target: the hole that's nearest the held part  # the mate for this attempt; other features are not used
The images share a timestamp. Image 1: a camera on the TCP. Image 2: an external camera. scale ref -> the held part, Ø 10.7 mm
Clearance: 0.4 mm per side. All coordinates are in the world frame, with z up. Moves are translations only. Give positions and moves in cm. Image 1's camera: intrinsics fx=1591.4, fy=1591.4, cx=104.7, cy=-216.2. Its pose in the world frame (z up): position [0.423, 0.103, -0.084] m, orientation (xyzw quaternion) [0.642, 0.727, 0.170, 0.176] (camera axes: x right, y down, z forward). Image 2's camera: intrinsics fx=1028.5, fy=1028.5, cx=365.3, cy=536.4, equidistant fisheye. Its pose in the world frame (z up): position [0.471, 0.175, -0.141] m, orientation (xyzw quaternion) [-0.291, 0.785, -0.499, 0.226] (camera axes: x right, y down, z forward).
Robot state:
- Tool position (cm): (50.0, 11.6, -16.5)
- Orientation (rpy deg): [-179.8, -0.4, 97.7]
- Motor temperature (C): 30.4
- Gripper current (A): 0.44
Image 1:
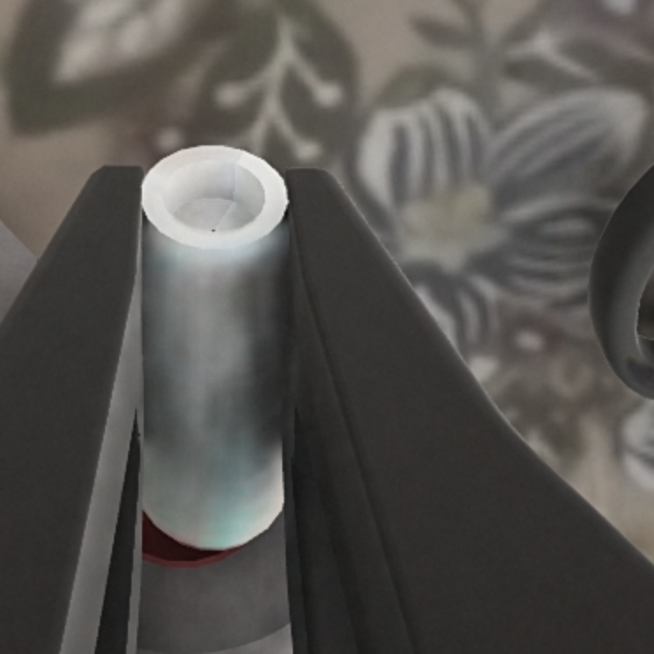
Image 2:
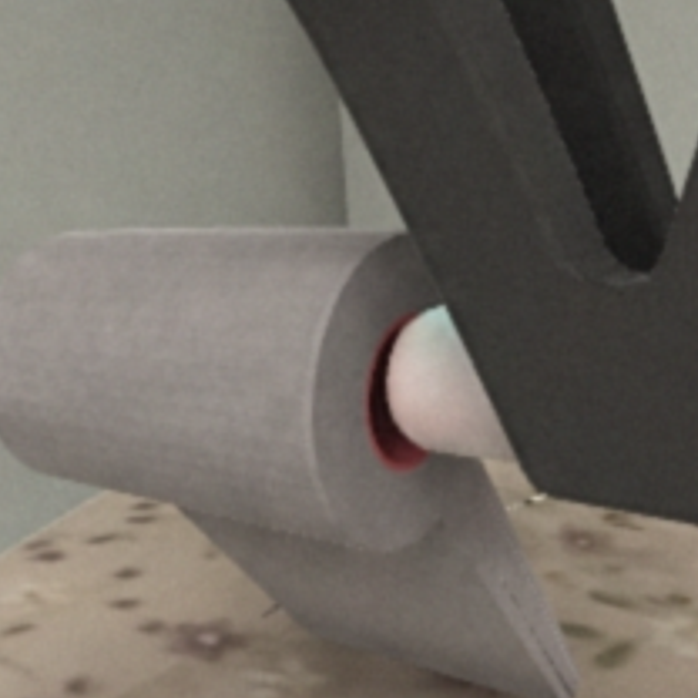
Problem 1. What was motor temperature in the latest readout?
30.4 C
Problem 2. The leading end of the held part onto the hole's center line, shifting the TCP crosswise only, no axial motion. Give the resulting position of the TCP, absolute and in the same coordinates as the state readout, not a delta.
(50.0, 11.4, -16.7)
